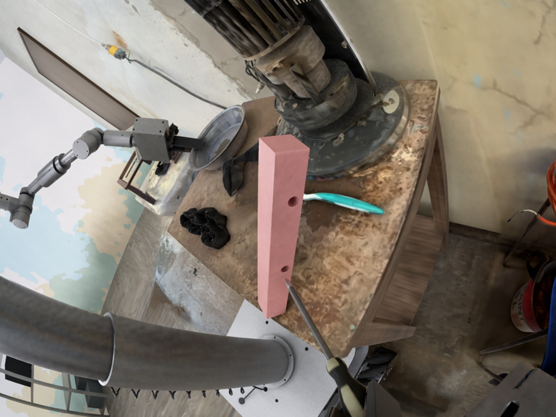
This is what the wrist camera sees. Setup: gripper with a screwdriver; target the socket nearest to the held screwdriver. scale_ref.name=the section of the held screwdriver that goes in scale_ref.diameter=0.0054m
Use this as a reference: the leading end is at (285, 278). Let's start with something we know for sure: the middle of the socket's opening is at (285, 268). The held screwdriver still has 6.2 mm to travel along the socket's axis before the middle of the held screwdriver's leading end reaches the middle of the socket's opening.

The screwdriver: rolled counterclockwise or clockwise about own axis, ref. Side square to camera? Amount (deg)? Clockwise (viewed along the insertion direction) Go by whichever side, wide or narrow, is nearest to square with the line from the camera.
Can't tell exactly from this view: somewhere between 88 deg clockwise and 15 deg clockwise. A closer look or another angle would help.
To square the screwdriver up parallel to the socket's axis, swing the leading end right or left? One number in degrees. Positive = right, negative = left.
-1
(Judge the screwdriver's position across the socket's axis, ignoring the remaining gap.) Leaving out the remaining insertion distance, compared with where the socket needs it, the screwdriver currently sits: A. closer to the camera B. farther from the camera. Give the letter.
B
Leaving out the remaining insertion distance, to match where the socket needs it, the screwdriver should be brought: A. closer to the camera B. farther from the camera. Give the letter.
A
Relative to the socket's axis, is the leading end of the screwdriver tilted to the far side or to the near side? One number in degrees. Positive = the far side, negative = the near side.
13
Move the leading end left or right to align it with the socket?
right
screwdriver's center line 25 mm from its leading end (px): (295, 297)
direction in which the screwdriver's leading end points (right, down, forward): [-0.32, -0.42, 0.85]
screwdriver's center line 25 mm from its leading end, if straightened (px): (297, 299)
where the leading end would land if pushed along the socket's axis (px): (282, 273)
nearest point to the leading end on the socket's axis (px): (288, 273)
